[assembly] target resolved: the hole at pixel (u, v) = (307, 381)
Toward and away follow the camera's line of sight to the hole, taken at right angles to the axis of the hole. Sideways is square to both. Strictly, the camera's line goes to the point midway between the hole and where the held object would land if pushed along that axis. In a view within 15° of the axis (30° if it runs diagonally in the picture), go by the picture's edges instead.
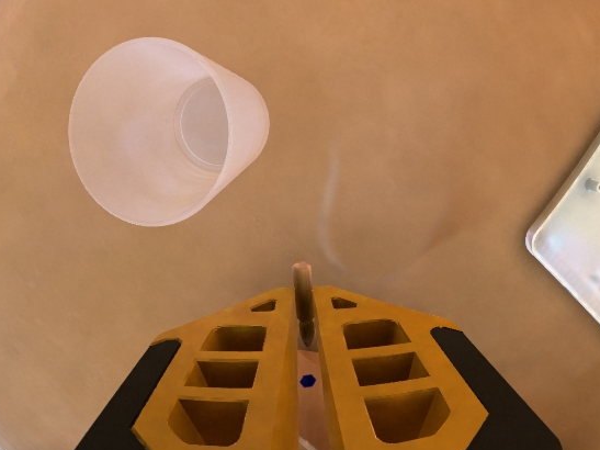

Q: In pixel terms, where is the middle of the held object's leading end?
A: (308, 345)
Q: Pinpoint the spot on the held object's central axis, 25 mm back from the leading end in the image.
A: (301, 265)
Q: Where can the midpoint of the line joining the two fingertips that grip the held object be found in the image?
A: (302, 301)
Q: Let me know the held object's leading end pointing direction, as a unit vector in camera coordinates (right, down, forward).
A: [0.05, 0.97, 0.24]
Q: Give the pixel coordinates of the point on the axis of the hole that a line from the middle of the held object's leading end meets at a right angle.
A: (281, 327)
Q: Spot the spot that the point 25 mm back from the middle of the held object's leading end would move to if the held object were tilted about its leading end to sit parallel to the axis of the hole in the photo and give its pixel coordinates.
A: (282, 283)
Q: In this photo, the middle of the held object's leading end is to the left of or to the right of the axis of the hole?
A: right
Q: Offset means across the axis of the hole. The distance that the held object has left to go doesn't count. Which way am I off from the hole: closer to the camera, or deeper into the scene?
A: Closer to the camera.
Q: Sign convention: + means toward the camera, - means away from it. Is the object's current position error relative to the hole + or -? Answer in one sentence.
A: The error is +.
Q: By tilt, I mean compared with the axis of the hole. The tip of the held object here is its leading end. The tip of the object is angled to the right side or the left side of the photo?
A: It is angled to the left side.
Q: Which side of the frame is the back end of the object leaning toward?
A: Right
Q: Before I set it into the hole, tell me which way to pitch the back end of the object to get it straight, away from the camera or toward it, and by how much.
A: Toward the camera by 11°
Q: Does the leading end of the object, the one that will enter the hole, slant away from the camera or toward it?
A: toward
